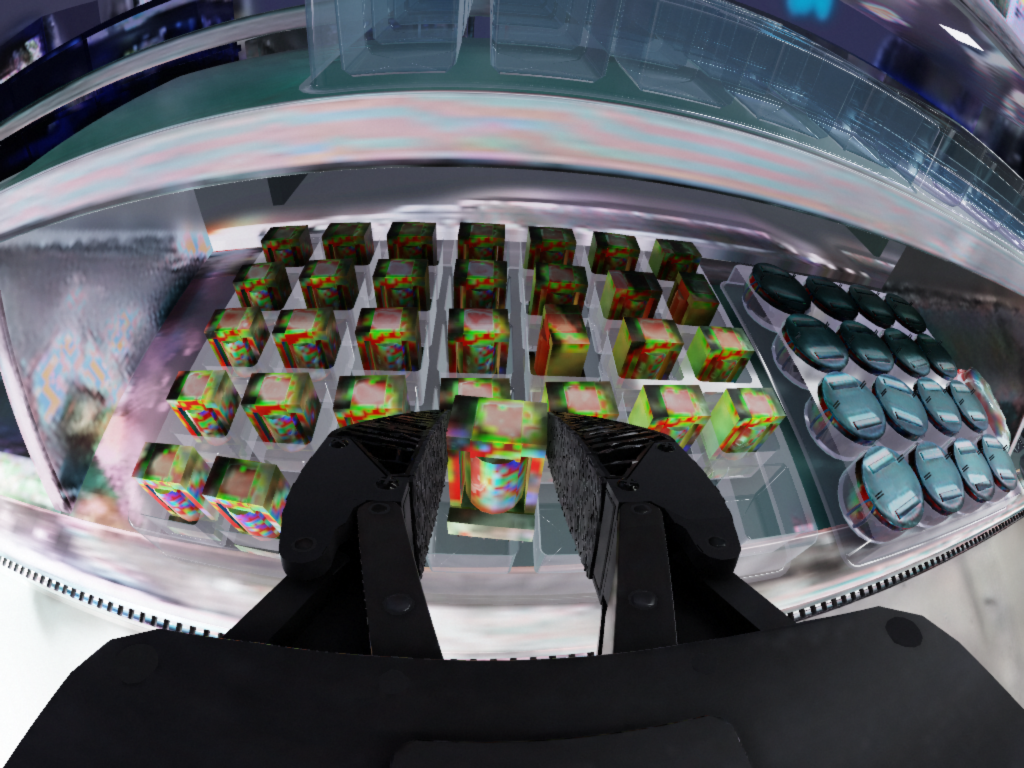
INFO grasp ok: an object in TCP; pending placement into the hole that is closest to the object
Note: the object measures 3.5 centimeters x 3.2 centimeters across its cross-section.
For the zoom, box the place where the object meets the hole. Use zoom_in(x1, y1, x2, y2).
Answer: zoom_in(300, 380, 560, 640)
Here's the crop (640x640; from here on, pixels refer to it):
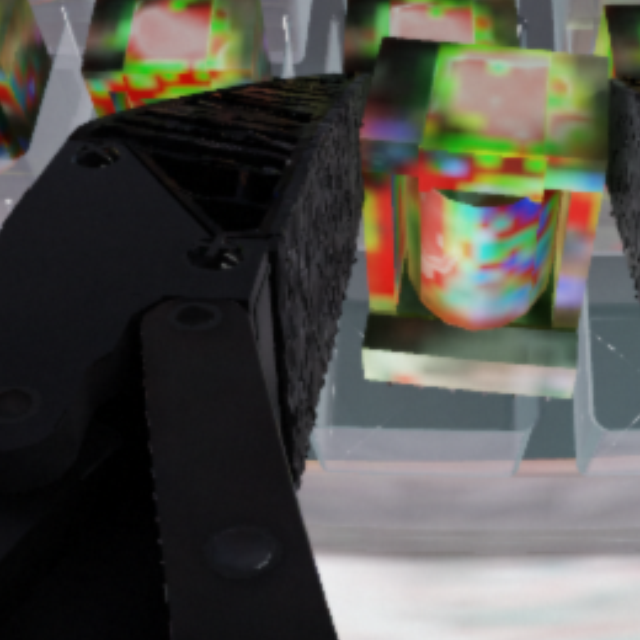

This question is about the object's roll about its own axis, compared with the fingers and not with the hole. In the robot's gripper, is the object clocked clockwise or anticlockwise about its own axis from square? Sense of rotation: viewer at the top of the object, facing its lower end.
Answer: clockwise

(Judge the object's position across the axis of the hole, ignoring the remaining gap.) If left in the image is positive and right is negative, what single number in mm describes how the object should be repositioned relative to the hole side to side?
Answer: +9.5 mm

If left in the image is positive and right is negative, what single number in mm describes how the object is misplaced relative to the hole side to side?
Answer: -9.5 mm

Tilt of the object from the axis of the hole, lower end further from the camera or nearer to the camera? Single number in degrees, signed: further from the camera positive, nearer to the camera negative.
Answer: -9

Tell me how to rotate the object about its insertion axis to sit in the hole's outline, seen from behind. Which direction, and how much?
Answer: Counterclockwise, 6 degrees

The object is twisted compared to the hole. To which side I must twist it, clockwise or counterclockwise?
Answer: Counterclockwise

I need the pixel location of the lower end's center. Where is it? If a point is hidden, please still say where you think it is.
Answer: (476, 315)

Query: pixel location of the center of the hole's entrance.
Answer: (419, 319)

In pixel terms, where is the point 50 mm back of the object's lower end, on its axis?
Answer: (488, 106)

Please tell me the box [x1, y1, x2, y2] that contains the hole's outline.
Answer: [293, 213, 542, 431]

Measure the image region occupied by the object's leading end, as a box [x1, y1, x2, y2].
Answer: [386, 236, 557, 401]

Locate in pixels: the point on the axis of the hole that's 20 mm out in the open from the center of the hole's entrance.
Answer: (419, 266)

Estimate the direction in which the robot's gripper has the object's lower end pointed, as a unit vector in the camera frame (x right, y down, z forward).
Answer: [-0.06, 0.76, 0.64]

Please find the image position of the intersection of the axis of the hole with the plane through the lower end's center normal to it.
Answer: (419, 309)

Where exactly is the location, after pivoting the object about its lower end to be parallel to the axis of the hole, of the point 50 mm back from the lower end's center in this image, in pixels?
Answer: (492, 152)

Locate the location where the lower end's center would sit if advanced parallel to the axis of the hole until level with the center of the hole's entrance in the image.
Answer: (475, 324)
